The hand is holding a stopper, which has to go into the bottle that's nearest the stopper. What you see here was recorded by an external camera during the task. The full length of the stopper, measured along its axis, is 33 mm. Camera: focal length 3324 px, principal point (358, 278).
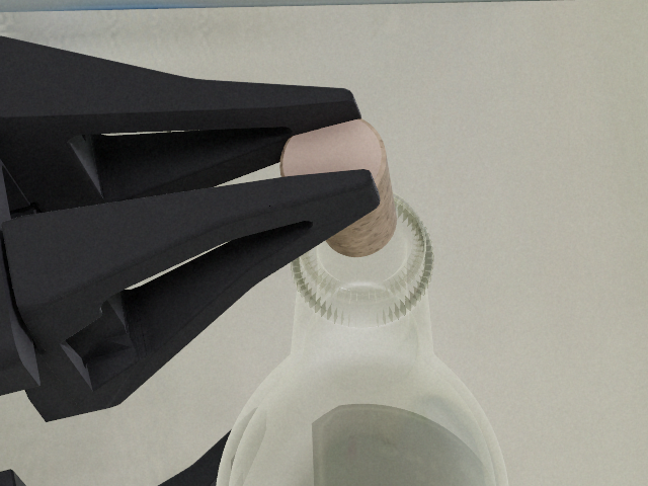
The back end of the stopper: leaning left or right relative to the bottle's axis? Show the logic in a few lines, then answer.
Bottom at (359, 223)
30 mm back along its center line: (334, 166)
If it were straight, that would be at (359, 162)
The difference has a component of 24.8 px left
At about 4.74 px/mm, that's 24.8 / 4.74 = 5.2 mm
Its back end leans asin(5.2 / 30) = 10° that way, so its bottom points right
=> left
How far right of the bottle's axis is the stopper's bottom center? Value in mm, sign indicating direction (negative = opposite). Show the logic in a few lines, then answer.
Bottom at (359, 223), bottle at (362, 239)
Gap along the axis ≈ 4.6 mm
Pushed straight in, it lands at (359, 232)
Its miss has a component of 2.2 px left
Scale that way ≈ 4.54 px/mm
Offset = 2.2 / 4.54 = 0.5 mm
=> -0.5
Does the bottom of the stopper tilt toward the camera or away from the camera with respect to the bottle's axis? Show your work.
Bottom at (359, 223)
30 mm back along its center line: (334, 166)
If it were straight, that would be at (359, 162)
The difference has a component of 3.3 px toward the camera
At about 4.24 px/mm, that's 3.3 / 4.24 = 0.8 mm
Its back end leans asin(0.8 / 30) = 2° that way, so its bottom points away from the camera
=> away
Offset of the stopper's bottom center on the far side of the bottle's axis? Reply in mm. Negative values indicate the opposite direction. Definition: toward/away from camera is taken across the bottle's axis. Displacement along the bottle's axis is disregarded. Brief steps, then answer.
Bottom at (359, 223), bottle at (362, 239)
Gap along the axis ≈ 4.6 mm
Pushed straight in, it lands at (359, 232)
Its miss has a component of 6.3 px away from the camera
Scale that way ≈ 4.1 px/mm
Offset = 6.3 / 4.1 = 1.5 mm
=> 1.5
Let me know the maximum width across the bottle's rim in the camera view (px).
100
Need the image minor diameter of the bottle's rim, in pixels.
90
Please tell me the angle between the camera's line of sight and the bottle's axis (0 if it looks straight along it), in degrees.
25
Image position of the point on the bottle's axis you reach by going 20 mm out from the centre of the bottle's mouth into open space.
(362, 199)
